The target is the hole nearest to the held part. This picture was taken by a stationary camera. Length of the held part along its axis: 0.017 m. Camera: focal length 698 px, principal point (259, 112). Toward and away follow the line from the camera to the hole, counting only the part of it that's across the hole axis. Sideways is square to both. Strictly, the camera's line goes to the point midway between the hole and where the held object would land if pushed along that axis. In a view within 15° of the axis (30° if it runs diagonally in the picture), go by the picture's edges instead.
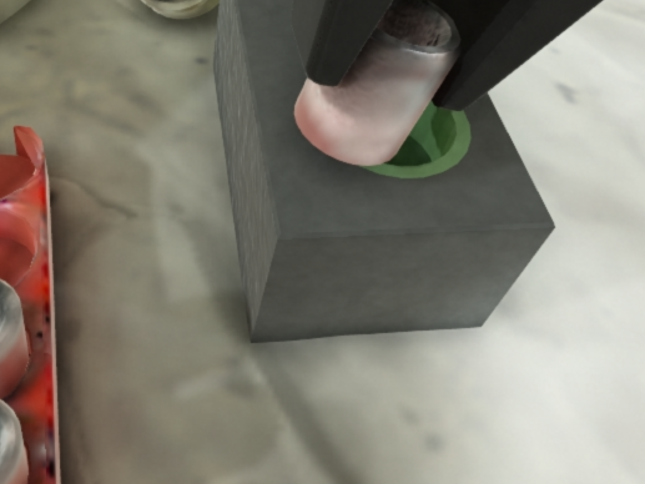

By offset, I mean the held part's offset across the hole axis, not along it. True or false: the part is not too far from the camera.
True
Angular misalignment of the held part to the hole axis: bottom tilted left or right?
left
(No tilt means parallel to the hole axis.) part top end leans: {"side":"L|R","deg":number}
{"side":"R","deg":8}
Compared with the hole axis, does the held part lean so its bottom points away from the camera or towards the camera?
towards
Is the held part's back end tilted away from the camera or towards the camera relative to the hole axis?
away
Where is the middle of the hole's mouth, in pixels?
(392, 117)
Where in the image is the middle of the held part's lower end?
(347, 124)
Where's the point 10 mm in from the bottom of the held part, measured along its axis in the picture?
(379, 63)
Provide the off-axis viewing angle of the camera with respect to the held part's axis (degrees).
53
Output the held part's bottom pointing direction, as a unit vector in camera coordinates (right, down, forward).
[-0.29, 0.72, 0.63]
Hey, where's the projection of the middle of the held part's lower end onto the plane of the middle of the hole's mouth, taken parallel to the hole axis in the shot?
(336, 159)
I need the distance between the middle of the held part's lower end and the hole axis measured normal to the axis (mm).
12.4
